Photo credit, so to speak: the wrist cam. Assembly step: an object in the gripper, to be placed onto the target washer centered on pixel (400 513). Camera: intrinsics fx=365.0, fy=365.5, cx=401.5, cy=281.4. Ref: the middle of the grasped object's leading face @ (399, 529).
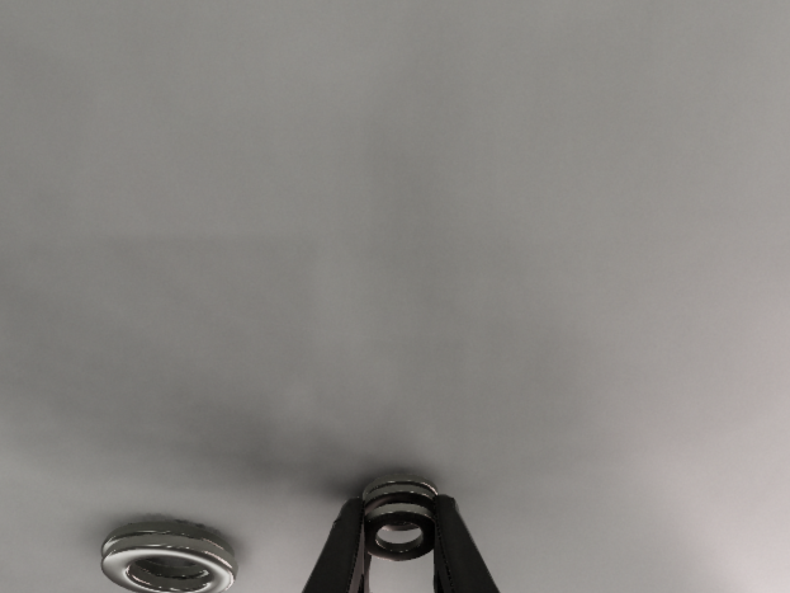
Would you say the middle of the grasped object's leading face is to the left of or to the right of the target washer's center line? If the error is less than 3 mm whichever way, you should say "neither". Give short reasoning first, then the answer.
Leading end at (399, 529), target washer at (400, 513)
Gap along the axis ≈ 4.4 mm
Pushed straight on, it lands at (398, 509)
Its miss has a component of 1.1 px left
Scale that way ≈ 4.0 px/mm
Offset = 1.1 / 4.0 = 0.3 mm
Answer: neither
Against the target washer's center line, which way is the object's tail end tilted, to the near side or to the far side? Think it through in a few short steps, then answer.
Leading end at (399, 529)
10 mm back along its center line: (400, 577)
If it were straight, that would be at (400, 580)
The difference has a component of 2.3 px to the near side
At about 1.94 px/mm, that's 2.3 / 1.94 = 1.2 mm
Its tail end leans asin(1.2 / 10) = 7° that way, so its leading end points to the far side
Answer: near side
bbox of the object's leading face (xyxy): [358, 502, 440, 553]
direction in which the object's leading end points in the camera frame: [-0.03, -0.42, 0.90]
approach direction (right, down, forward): [-0.03, -0.53, 0.85]
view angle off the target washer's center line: 64°
